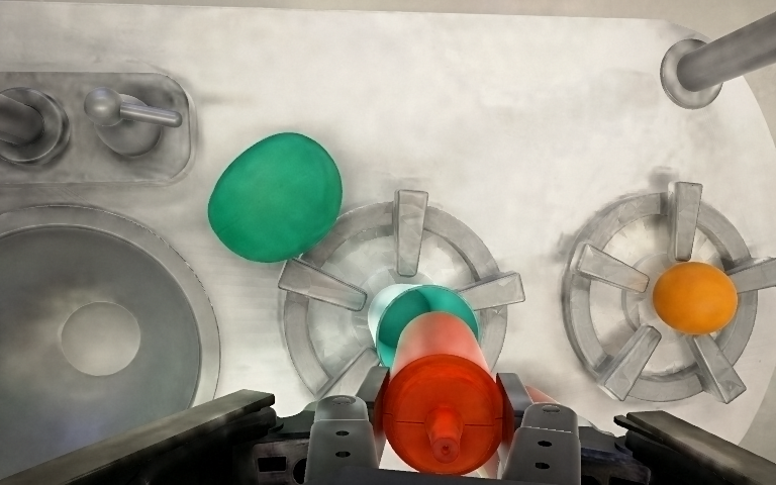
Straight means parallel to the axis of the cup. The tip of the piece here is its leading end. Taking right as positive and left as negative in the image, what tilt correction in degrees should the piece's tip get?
-14°
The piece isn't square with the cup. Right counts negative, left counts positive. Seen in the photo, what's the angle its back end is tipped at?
14°
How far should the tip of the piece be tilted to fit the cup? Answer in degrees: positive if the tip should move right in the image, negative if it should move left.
-14°
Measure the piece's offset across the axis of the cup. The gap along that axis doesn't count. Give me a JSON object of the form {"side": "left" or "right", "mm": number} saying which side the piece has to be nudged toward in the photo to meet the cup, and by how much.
{"side": "left", "mm": 1.2}
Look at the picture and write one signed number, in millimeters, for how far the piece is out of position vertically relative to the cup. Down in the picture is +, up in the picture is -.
+3.6 mm
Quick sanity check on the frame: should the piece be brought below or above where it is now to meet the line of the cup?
Above
